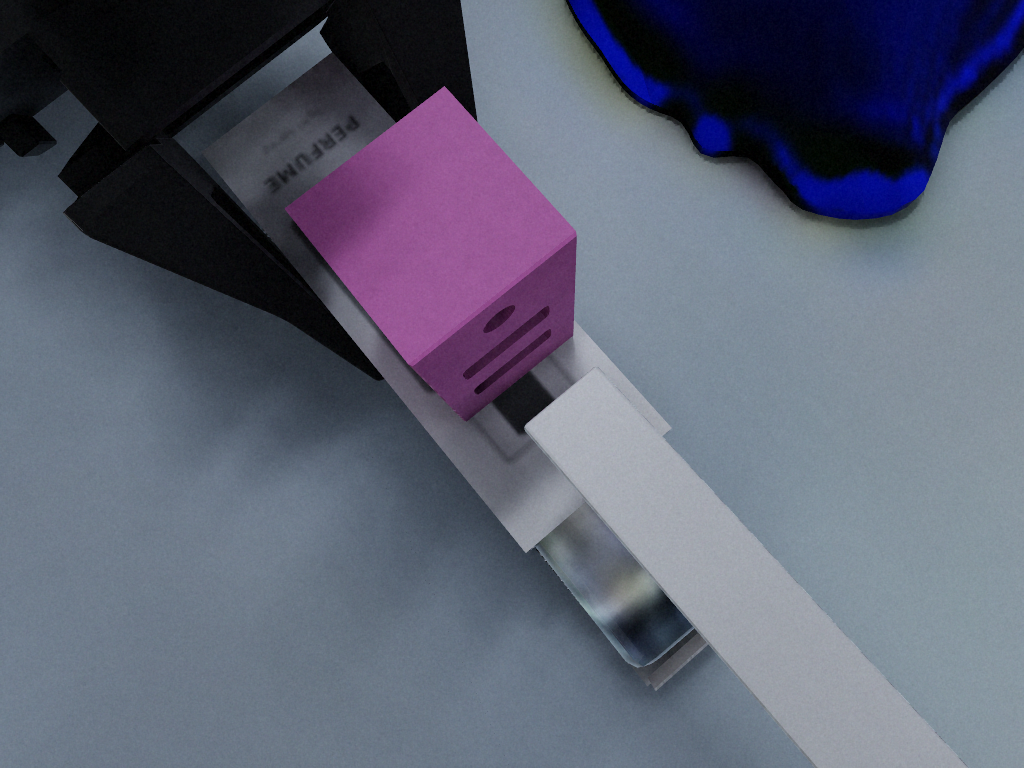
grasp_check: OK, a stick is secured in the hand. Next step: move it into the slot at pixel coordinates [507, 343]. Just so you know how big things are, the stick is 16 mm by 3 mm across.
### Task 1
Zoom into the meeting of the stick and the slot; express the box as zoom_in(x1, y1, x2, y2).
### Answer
zoom_in(310, 168, 910, 768)
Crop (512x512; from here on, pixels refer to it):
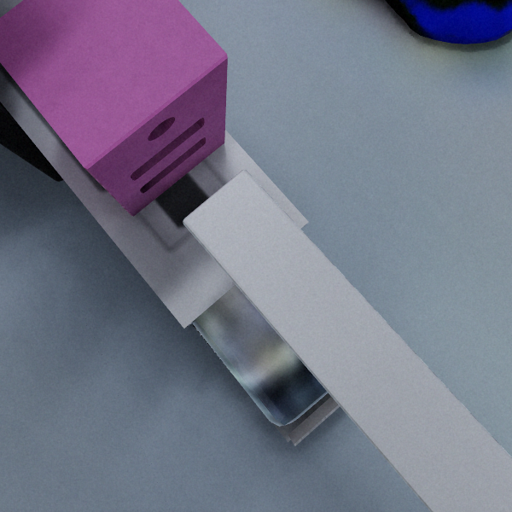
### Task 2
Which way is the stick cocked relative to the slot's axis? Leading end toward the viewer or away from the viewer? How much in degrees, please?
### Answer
4° away
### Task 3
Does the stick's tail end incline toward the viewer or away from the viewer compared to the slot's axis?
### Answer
toward
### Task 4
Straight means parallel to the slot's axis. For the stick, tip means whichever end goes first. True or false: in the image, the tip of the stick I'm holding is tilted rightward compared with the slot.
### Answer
False
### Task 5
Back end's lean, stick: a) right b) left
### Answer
a
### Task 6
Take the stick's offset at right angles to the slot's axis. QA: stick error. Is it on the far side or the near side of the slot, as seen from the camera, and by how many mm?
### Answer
Near side, 5.5 mm
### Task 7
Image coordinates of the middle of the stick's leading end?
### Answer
(213, 195)
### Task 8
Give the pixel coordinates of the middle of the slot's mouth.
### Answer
(168, 149)
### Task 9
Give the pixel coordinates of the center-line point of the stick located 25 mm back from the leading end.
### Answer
(302, 295)
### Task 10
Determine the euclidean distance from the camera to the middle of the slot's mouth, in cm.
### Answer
12.5 cm
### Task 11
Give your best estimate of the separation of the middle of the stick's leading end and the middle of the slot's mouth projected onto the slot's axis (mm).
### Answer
14.2
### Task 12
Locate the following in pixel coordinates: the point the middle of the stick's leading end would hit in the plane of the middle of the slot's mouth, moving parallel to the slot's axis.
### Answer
(167, 141)
